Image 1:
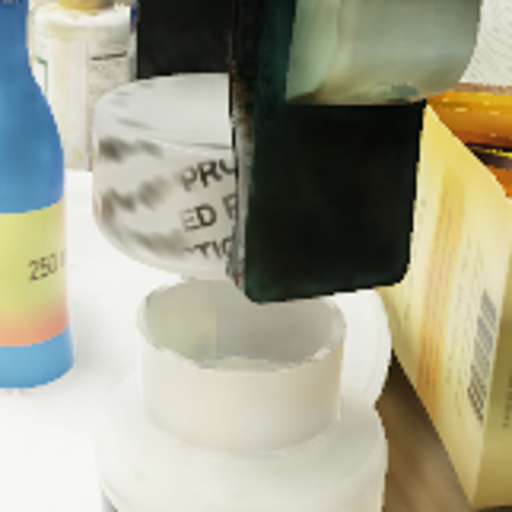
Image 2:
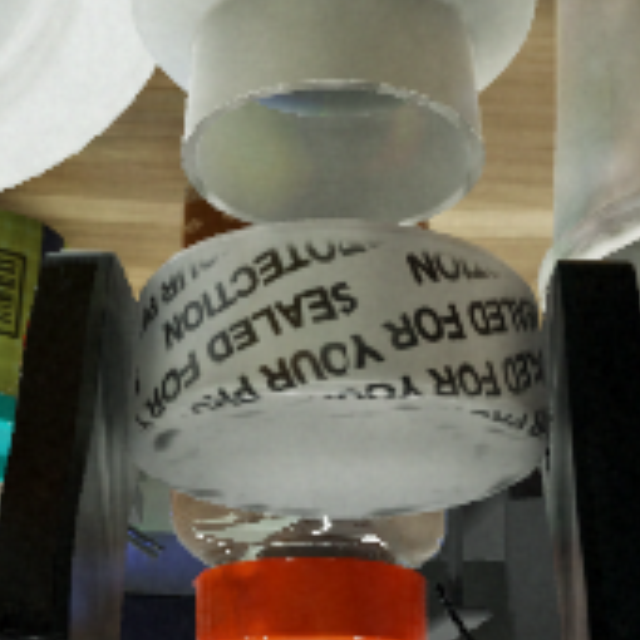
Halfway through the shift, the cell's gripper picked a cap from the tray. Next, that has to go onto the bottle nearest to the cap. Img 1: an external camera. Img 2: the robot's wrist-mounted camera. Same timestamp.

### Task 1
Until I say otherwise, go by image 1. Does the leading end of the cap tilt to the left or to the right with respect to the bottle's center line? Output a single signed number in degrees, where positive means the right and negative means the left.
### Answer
0
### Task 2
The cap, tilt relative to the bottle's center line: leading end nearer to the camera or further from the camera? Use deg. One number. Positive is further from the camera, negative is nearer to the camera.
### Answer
-1
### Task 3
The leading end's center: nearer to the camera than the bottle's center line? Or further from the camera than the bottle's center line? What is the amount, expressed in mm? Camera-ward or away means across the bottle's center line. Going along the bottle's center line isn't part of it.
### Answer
Nearer, 1.1 mm
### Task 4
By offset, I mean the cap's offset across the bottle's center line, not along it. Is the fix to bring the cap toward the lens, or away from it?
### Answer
Away from the lens, 1.1 mm.
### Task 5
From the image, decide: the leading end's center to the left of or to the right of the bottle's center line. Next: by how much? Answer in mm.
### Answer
Left, 1.9 mm
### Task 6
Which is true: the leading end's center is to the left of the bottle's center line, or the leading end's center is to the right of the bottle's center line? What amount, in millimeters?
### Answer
Left, 1.9 mm
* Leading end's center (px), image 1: [229, 225]
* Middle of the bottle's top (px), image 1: [240, 316]
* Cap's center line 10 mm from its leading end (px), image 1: [232, 156]
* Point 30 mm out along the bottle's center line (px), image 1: [248, 118]
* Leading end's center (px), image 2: [338, 306]
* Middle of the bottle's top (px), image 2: [333, 166]
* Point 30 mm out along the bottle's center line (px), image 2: [336, 443]
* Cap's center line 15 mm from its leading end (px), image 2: [338, 448]
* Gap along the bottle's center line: 14.8 mm
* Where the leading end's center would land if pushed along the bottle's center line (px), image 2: [336, 177]
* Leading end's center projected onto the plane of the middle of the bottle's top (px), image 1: [227, 319]
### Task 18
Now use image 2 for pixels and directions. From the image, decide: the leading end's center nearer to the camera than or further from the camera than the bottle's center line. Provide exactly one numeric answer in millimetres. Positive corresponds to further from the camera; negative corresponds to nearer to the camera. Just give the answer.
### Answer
+2.2
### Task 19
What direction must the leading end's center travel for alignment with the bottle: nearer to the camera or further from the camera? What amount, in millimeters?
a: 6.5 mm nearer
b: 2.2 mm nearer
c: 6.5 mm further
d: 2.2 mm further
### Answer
b
